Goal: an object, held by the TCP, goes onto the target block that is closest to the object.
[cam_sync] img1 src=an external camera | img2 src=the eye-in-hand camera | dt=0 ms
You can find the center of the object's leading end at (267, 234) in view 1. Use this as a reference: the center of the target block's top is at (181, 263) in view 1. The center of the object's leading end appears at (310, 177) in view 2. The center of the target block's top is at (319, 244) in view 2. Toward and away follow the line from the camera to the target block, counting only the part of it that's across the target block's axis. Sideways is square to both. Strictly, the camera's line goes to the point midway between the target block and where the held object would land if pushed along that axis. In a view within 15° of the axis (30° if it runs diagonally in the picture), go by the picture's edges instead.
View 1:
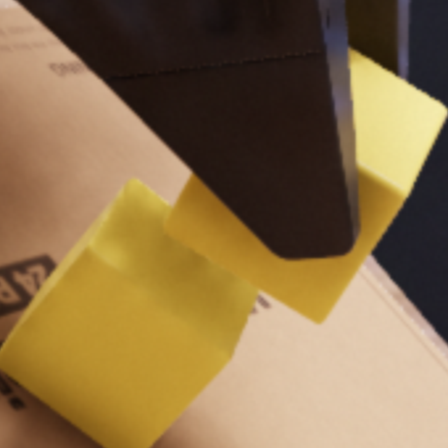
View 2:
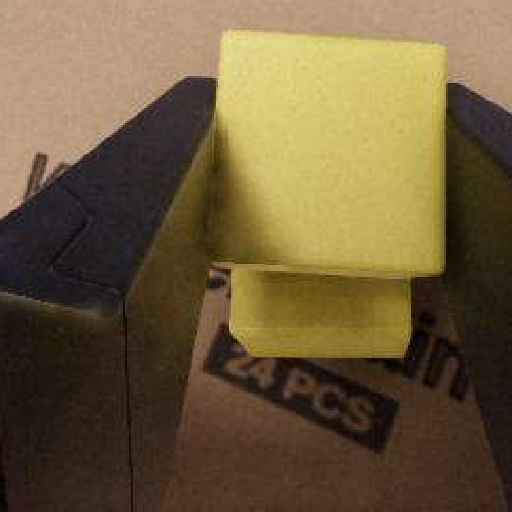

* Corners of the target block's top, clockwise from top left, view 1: (133, 172), (268, 279), (233, 360), (85, 246)
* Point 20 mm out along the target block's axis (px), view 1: (265, 167)
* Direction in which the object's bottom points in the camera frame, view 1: [-0.43, 0.64, 0.63]
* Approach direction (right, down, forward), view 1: [-0.60, 0.62, 0.50]
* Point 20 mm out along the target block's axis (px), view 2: (312, 207)
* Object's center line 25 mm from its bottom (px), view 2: (330, 147)
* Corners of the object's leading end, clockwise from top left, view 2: (223, 79), (405, 91), (402, 279), (209, 267)
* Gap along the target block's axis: 12 mm
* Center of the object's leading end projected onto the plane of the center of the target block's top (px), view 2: (314, 201)
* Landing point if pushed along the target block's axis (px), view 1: (218, 289)
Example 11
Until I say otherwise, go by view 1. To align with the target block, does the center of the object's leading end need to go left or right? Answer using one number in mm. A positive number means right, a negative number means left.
-6
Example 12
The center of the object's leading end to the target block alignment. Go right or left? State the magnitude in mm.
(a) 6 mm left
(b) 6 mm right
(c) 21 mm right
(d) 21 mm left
a
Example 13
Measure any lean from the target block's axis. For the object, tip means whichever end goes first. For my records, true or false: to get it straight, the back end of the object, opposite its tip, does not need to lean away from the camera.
False
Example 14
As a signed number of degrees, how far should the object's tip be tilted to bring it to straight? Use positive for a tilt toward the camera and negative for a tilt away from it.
+9°
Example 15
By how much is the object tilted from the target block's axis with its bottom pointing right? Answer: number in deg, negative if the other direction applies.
9
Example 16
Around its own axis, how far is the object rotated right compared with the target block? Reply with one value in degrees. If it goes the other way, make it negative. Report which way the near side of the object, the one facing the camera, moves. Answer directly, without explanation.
-2
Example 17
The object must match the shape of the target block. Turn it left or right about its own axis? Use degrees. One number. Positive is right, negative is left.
2
